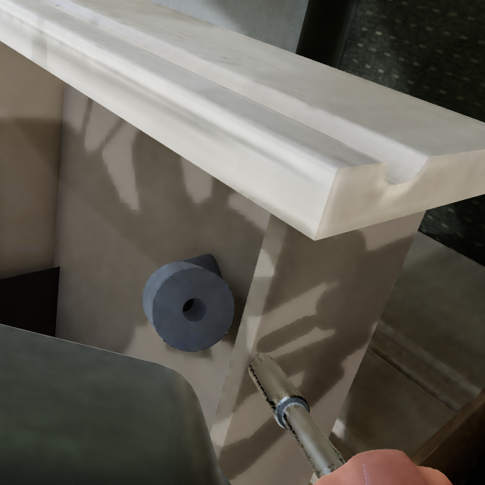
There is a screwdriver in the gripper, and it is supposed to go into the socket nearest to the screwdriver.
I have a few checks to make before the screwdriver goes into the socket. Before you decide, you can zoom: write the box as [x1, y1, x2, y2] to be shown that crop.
[180, 240, 360, 420]
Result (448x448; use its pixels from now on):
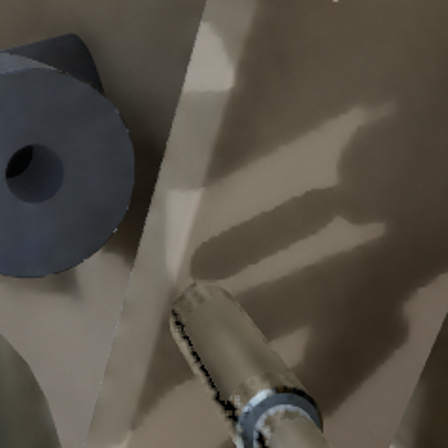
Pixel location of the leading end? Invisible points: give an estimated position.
(186, 291)
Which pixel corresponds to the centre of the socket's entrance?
(35, 173)
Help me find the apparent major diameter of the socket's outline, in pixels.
60 px
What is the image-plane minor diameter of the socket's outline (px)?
57 px
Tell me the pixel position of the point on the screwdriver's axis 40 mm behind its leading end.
(265, 408)
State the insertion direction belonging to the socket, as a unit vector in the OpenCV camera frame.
[-0.30, -0.04, 0.95]
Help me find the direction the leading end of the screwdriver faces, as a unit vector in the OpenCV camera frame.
[-0.19, -0.10, 0.98]
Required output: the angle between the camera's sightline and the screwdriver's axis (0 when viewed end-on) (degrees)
22°
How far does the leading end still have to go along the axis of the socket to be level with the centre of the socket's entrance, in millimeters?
100.3 mm
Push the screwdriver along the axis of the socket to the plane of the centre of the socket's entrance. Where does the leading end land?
(34, 173)
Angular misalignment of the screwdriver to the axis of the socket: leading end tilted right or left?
Right
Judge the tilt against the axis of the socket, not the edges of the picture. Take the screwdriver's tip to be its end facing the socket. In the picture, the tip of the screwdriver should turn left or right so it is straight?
left
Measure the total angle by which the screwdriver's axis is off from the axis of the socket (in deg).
7°
